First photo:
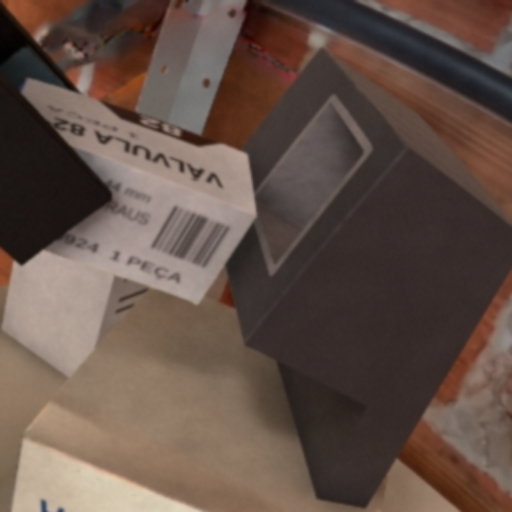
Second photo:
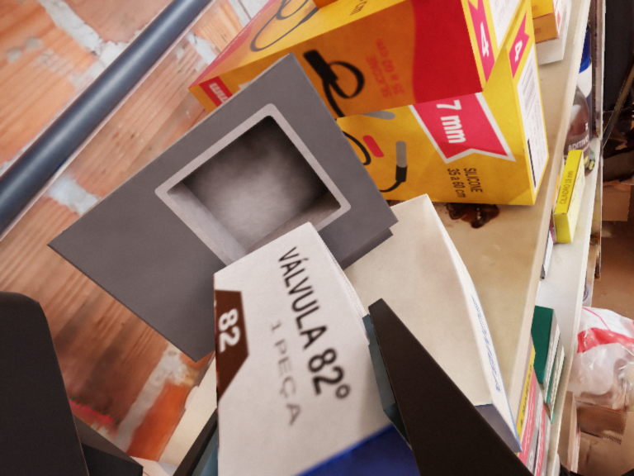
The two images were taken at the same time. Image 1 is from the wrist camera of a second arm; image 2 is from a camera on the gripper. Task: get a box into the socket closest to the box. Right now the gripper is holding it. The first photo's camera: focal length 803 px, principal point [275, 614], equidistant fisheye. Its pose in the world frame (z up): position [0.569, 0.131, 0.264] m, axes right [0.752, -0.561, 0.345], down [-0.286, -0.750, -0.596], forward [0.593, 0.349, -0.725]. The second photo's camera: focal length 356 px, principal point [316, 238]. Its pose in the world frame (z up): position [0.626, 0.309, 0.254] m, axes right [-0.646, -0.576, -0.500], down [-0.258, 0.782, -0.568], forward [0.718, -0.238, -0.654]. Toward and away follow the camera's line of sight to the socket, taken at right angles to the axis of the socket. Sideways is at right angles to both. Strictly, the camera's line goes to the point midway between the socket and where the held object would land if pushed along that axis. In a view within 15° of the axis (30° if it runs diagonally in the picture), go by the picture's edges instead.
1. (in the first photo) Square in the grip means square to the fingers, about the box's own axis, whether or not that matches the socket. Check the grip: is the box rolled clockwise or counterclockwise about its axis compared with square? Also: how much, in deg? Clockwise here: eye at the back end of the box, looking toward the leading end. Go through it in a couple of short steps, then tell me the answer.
Across its leading end, its midline runs from [196, 269] to [253, 183]
Square in the fingers, that would run from [196, 273] to [253, 180]
So it's rolled about 7° clockwise
=> 7° clockwise
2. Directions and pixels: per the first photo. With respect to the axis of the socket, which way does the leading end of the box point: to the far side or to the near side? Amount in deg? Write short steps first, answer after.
If it were straight, the box would be seen about 71° from end-on
It's seen about 72° from end-on
Its back end leans 72 - 71 = 1° to the far side, so its leading end points to the near side
=> 1° to the near side
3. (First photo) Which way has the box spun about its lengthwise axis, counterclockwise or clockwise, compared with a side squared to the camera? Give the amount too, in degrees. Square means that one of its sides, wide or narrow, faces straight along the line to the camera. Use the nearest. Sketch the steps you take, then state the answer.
Across its leading end, its midline runs from [196, 269] to [253, 183]
Square to the camera, that would run from [200, 280] to [247, 175]
So it's rolled about 29° clockwise
=> 29° clockwise
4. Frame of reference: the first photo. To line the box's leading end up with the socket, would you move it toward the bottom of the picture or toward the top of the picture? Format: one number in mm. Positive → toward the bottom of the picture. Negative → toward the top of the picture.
-23.5
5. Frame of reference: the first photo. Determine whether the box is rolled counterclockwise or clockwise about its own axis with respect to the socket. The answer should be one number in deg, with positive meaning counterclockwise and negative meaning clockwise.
-7
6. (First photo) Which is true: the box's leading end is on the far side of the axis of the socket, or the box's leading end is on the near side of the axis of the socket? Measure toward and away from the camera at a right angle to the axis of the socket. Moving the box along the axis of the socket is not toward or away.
Far side
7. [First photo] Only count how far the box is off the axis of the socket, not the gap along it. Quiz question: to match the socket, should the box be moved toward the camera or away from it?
Toward it
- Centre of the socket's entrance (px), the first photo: [303, 178]
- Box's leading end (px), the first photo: [223, 227]
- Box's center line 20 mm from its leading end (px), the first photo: [161, 203]
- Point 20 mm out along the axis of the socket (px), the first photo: [243, 143]
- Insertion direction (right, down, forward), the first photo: [0.80, 0.23, 0.55]
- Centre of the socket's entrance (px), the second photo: [258, 199]
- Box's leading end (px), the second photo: [287, 281]
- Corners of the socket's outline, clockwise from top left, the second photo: [165, 192], [272, 109], [341, 207], [246, 275]
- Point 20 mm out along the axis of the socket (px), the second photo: [260, 222]
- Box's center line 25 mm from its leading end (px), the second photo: [301, 331]
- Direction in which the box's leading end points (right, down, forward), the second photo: [-0.23, -0.47, 0.85]
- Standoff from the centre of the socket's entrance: 6.5 mm
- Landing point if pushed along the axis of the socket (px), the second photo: [285, 271]
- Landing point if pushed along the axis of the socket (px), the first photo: [242, 237]
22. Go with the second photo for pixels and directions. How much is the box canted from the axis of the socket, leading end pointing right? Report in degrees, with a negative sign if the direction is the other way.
-3
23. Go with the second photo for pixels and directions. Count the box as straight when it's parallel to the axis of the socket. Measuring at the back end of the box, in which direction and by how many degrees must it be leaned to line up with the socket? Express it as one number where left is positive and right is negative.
+3°
